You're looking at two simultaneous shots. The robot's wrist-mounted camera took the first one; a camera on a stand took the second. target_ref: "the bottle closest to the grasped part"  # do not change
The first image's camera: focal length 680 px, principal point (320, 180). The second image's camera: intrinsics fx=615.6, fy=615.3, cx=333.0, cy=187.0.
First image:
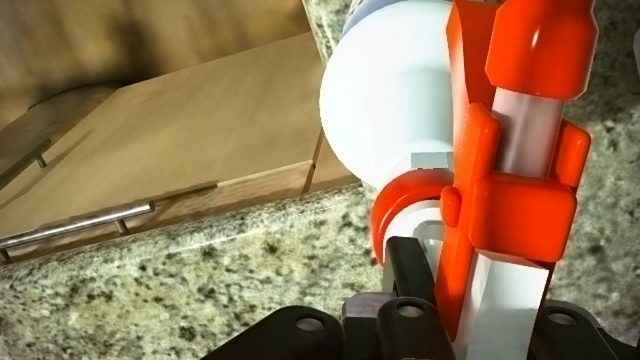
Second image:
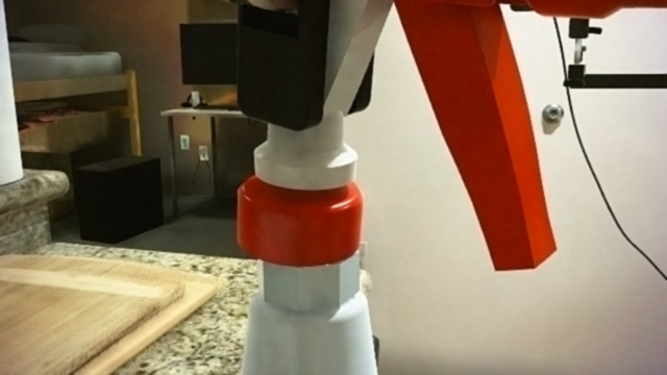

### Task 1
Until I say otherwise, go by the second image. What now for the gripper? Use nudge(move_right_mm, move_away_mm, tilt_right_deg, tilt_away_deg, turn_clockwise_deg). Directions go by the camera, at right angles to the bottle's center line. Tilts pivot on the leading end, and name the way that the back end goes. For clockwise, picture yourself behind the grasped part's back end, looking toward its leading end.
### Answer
nudge(2.3, -2.6, -3, 8, 0)
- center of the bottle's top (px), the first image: (428, 206)
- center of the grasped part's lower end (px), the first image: (425, 220)
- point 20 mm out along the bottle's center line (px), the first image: (431, 241)
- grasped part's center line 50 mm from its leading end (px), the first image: (452, 305)
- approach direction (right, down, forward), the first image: [0.11, -0.44, 0.89]
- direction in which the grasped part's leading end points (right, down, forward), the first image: [0.02, -0.33, 0.94]
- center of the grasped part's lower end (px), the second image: (299, 237)
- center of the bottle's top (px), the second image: (307, 249)
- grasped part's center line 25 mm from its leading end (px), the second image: (302, 149)
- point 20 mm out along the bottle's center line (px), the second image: (307, 176)
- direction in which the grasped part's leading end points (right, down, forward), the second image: [-0.05, 0.93, 0.36]
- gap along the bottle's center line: 2.6 mm
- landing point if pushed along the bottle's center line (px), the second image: (299, 246)
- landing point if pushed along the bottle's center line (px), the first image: (425, 216)
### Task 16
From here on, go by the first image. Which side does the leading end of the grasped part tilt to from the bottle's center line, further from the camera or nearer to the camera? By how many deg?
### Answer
further, 6°
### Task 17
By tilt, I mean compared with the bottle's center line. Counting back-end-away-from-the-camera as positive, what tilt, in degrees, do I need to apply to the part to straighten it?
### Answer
6 degrees
